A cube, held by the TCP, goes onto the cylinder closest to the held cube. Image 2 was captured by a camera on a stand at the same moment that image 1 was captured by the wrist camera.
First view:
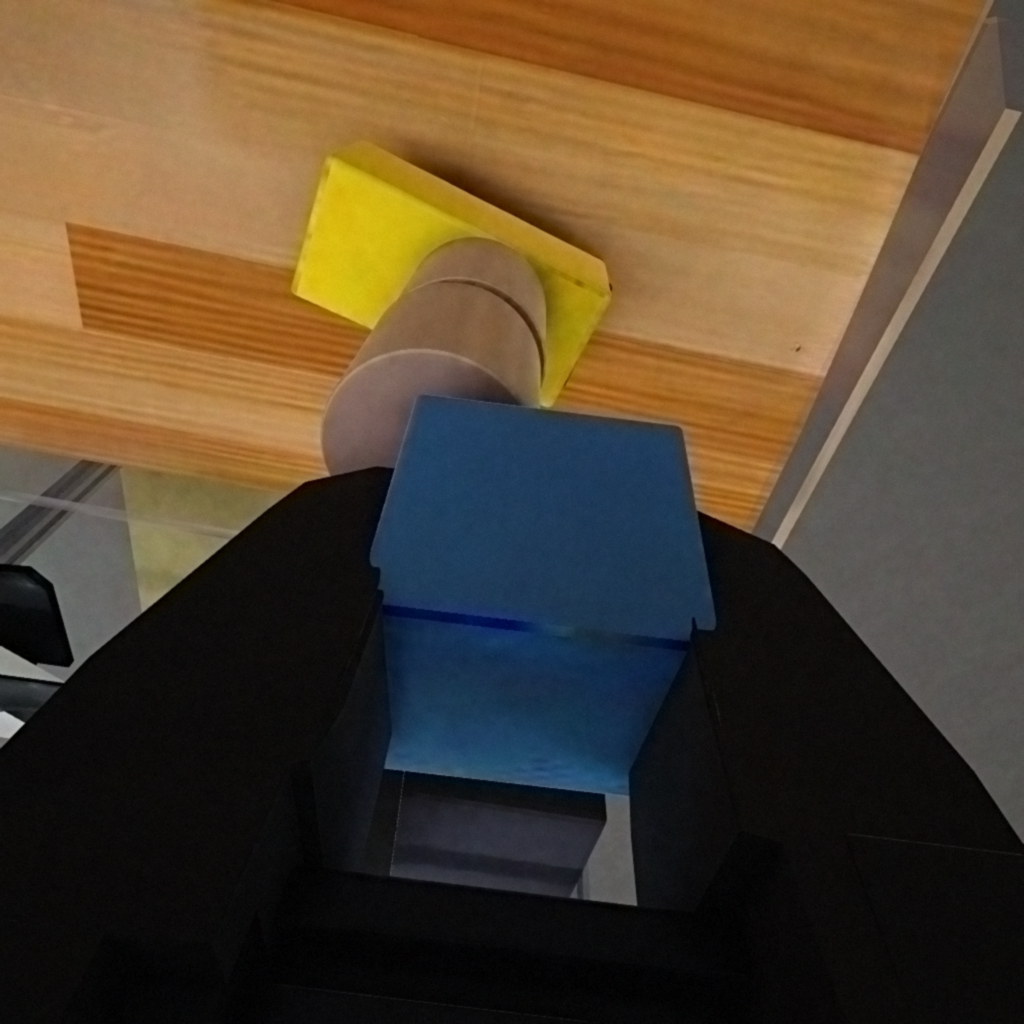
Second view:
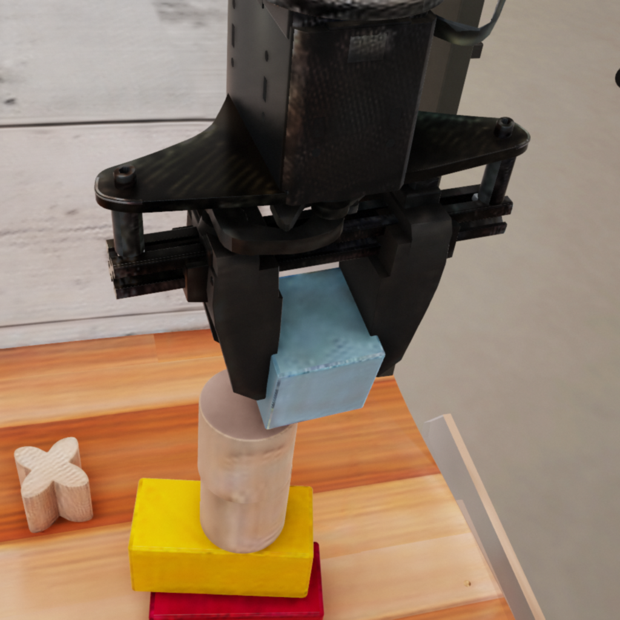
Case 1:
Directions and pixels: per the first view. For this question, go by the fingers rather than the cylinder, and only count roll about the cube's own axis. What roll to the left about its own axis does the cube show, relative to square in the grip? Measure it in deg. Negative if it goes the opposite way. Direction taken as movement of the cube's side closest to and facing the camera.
-1

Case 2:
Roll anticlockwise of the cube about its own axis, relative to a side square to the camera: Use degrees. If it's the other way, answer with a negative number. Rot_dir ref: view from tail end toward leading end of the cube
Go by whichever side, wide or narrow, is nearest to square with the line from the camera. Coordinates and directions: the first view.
-4

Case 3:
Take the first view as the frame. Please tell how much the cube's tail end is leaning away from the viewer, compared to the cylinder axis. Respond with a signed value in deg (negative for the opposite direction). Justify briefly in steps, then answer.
Leading end at (533, 505)
20 mm back along its center line: (522, 641)
If it were straight, that would be at (530, 616)
The difference has a component of 29.1 px away from the viewer
At about 7.37 px/mm, that's 29.1 / 7.37 = 3.9 mm
Its tail end leans asin(3.9 / 20) = 11° that way, so its leading end points toward the viewer
Answer: 11
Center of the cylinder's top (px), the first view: (429, 455)
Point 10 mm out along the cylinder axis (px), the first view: (416, 496)
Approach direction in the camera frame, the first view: [0.04, -0.56, 0.83]
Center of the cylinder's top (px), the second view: (249, 400)
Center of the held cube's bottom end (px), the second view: (299, 374)
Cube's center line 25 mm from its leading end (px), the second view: (312, 324)
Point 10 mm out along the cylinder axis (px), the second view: (251, 377)
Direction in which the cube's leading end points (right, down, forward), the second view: [-0.15, 0.59, 0.80]
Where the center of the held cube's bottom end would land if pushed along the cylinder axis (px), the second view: (296, 393)
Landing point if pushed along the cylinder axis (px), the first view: (534, 472)

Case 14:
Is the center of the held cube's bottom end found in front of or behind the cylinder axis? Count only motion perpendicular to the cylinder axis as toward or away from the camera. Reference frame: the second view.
Behind
